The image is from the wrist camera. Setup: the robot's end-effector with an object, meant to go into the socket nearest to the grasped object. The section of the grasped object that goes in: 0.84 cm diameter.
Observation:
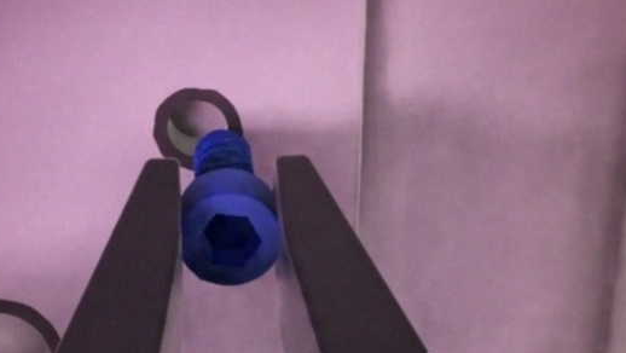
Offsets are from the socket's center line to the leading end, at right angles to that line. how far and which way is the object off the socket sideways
3.6 mm right
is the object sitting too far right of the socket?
yes
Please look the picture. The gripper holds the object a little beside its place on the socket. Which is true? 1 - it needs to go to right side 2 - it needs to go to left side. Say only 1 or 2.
2
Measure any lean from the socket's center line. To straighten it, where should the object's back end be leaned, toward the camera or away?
It should be leaned toward the camera.
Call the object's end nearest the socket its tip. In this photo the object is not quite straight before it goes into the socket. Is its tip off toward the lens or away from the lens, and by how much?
Toward the lens, 3°
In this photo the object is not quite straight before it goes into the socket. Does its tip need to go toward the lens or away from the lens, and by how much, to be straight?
Away from the lens, 3°
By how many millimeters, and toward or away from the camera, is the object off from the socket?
3.4 mm away from the camera.
